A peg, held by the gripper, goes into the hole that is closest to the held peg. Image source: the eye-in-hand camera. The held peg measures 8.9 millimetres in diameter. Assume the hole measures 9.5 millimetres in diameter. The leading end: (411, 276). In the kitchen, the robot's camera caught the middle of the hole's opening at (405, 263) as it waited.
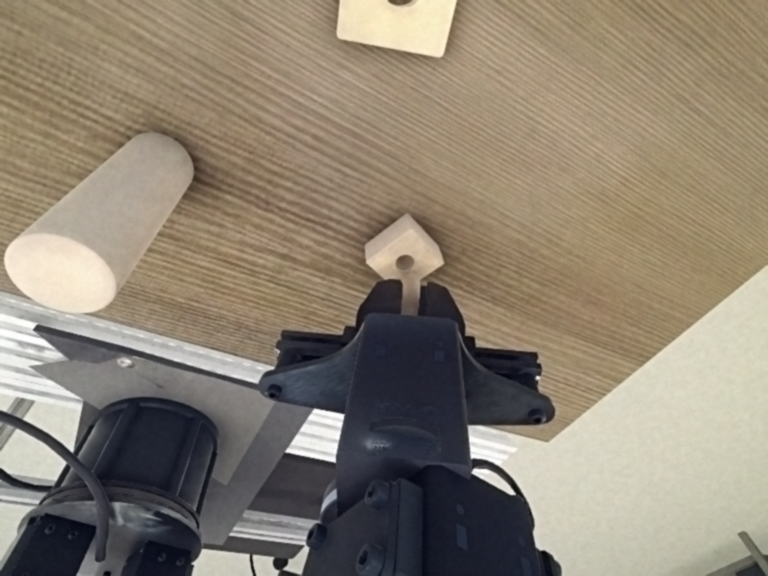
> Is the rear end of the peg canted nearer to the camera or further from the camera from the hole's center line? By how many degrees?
Nearer, 8 degrees
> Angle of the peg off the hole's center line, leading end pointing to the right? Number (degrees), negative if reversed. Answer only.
8
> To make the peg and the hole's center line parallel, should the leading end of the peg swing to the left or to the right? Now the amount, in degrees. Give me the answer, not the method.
Left, 8 degrees
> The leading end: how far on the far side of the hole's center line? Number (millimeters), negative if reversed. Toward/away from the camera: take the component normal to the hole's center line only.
8
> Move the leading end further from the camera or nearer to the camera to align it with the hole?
Nearer
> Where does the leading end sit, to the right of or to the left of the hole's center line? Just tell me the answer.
Right
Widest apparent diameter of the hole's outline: 19 px
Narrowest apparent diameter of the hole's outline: 15 px
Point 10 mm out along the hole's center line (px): (407, 274)
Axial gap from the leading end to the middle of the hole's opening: 2 mm
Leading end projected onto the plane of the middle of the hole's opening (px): (411, 274)
